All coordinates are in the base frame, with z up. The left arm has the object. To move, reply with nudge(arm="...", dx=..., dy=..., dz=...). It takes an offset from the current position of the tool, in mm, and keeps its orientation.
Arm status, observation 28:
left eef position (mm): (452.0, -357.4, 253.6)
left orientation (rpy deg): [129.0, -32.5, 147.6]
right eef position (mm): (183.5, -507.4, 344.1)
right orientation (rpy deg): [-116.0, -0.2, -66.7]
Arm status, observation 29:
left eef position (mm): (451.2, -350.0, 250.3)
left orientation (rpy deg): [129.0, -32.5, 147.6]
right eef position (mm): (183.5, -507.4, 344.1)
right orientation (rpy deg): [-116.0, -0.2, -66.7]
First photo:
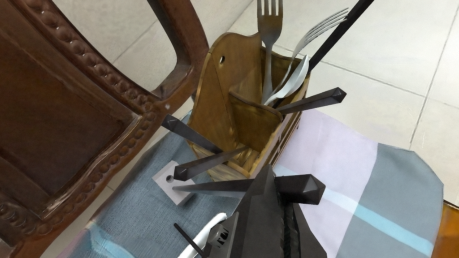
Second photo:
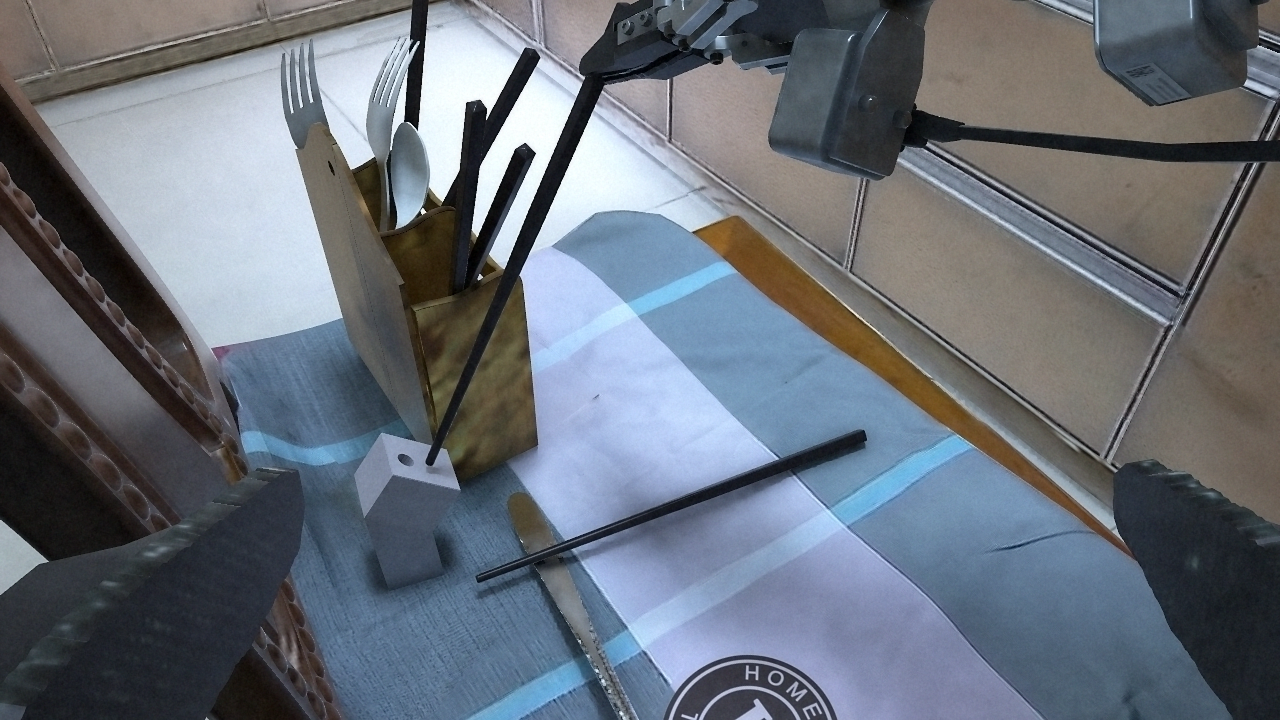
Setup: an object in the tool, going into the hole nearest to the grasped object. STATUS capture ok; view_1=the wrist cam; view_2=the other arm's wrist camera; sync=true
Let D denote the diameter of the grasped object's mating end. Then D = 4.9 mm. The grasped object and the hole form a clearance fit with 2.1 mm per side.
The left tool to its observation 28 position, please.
nudge(arm="left", dx=0.8, dy=-7.4, dz=3.3)
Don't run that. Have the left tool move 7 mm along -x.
nudge(arm="left", dx=-7.0, dy=0.0, dz=0.0)
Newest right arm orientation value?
[-116.0, -0.2, -66.7]
